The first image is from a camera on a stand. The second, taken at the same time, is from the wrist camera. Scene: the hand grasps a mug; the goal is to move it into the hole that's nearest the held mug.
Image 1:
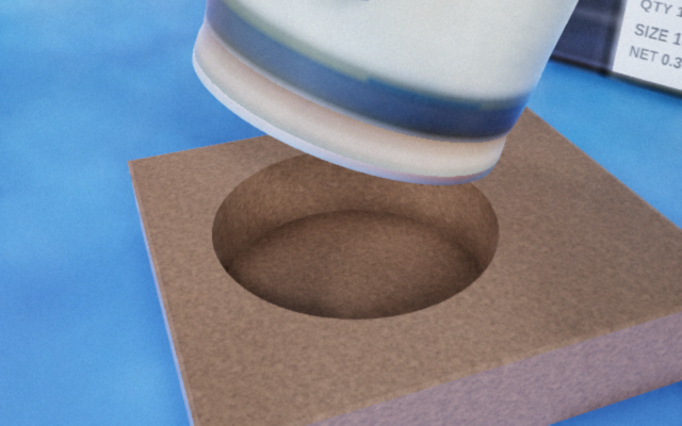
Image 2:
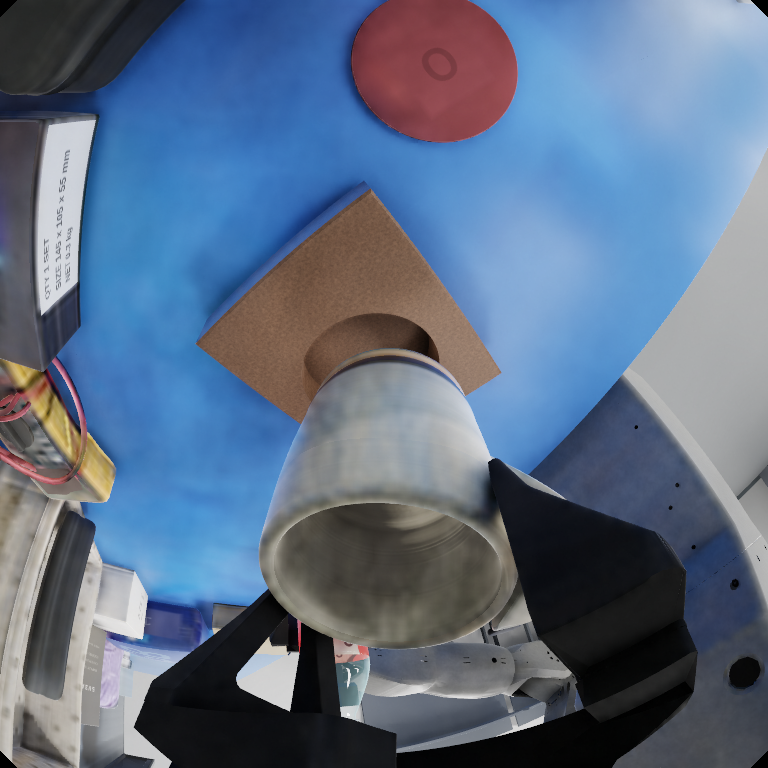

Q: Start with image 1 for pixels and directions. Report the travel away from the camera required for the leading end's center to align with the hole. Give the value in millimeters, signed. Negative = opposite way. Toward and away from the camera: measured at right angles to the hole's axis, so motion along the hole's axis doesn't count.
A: 3.9

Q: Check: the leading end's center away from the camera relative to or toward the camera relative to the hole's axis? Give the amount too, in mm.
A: 3.9 mm toward

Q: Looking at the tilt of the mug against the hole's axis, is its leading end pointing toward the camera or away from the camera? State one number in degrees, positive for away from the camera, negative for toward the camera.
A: -5.8

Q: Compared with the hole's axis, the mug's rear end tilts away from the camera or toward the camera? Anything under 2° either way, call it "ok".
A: away

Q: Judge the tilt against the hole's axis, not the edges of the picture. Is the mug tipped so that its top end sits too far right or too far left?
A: right
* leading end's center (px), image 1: (349, 98)
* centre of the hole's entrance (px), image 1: (355, 220)
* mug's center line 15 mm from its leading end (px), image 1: (369, 44)
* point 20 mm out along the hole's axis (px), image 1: (355, 161)
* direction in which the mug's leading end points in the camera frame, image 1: [-0.32, 0.82, 0.47]
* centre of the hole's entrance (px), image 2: (371, 374)
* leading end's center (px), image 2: (390, 423)
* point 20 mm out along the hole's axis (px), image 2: (376, 397)
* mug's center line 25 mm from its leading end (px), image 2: (389, 450)
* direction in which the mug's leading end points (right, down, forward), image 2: [0.03, -0.38, 0.93]
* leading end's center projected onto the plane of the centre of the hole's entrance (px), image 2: (378, 374)
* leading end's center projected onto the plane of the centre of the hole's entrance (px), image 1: (350, 228)

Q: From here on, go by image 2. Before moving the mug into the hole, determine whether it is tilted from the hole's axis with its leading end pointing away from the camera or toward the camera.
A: away
